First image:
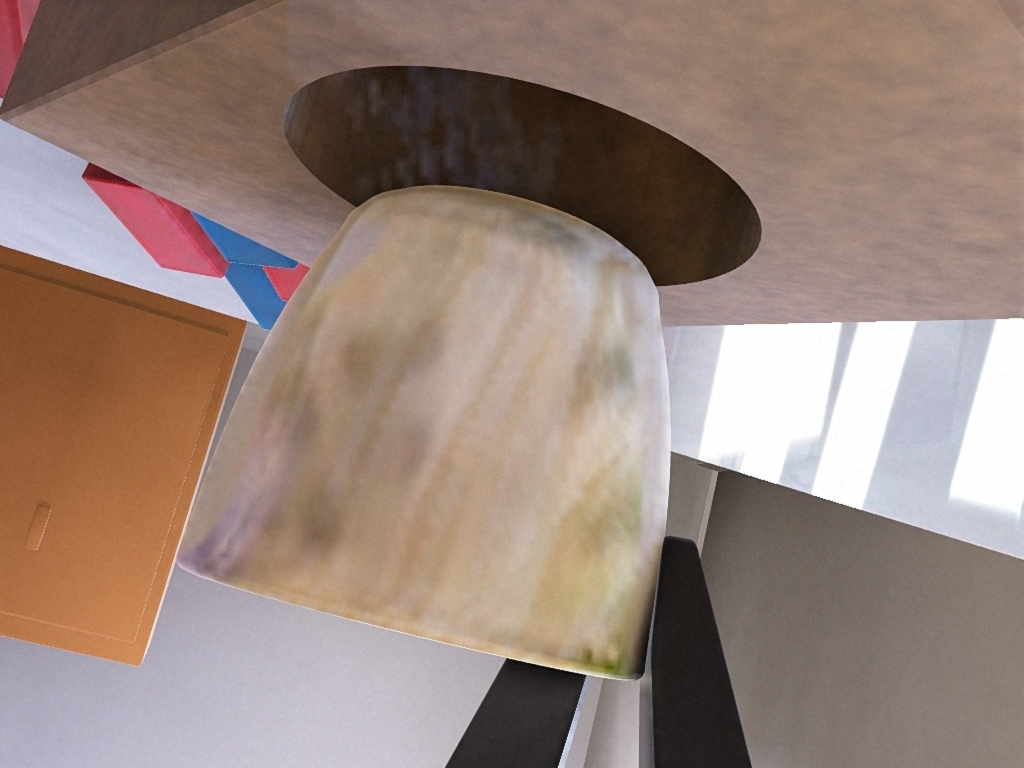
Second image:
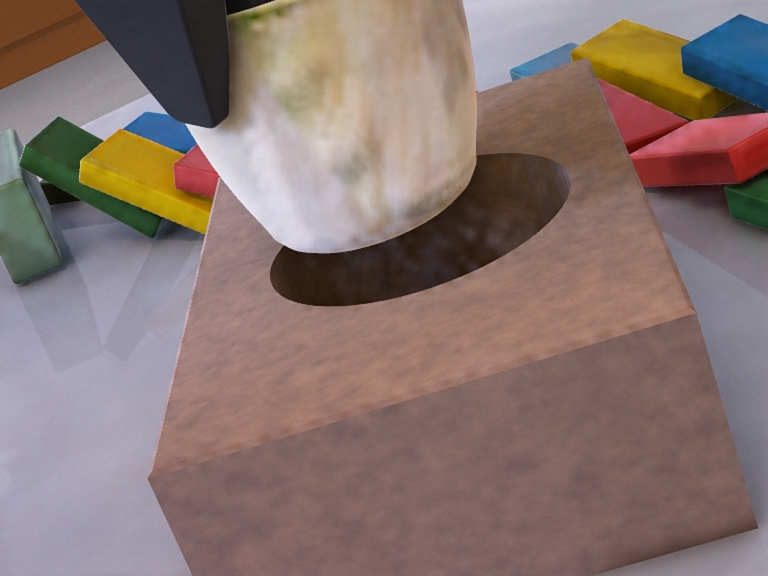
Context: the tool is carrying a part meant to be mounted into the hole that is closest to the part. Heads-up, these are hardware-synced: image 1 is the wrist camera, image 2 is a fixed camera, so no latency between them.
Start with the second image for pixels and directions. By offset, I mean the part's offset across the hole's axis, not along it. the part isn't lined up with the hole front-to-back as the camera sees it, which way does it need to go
forward, toward the camera
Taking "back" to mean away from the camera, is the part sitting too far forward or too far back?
too far back
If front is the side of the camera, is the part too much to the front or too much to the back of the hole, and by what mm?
Too much to the back, 8.7 mm.
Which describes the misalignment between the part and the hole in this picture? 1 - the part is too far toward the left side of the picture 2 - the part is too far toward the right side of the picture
1
